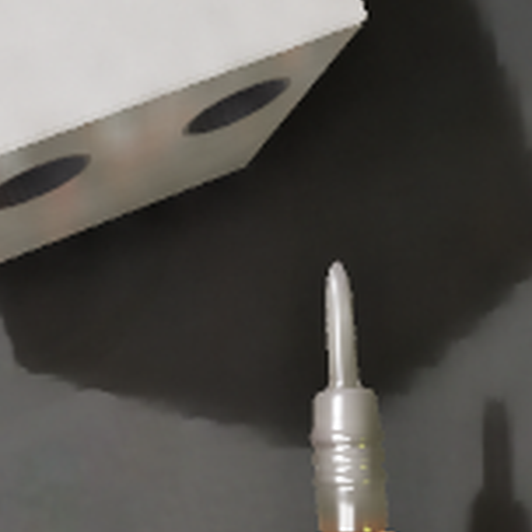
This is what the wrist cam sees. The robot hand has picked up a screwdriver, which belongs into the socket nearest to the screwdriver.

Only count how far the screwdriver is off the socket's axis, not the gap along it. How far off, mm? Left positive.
-3.9 mm
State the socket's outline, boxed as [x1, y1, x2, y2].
[187, 79, 286, 133]
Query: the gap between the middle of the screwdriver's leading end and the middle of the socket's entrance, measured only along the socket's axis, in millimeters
22.1 mm
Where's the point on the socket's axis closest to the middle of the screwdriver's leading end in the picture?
[309, 275]
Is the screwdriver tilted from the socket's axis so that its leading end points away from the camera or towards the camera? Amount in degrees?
away, 2°
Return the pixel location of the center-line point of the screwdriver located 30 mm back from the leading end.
[351, 498]
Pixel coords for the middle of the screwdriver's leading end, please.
[336, 262]
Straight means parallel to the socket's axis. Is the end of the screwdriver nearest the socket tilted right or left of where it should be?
right
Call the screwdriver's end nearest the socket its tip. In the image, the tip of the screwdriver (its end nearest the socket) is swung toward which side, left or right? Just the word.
right
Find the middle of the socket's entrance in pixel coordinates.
[236, 107]
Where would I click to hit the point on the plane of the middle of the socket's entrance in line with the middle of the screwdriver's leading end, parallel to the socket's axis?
[264, 93]
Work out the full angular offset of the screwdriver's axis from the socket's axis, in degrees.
20°
